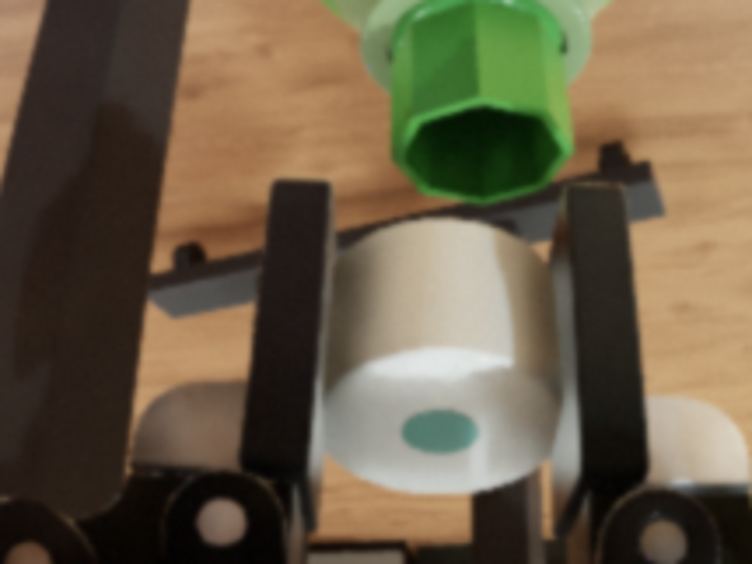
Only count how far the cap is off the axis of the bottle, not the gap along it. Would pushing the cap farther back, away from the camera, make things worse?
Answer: Yes
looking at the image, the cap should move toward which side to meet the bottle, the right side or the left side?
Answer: the right side
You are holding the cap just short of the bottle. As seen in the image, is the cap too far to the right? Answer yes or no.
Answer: No
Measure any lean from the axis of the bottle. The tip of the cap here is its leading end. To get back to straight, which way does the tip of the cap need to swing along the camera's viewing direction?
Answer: Toward the camera
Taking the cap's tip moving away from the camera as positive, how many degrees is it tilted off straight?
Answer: 13°
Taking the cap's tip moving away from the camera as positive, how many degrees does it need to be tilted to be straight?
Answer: -13°
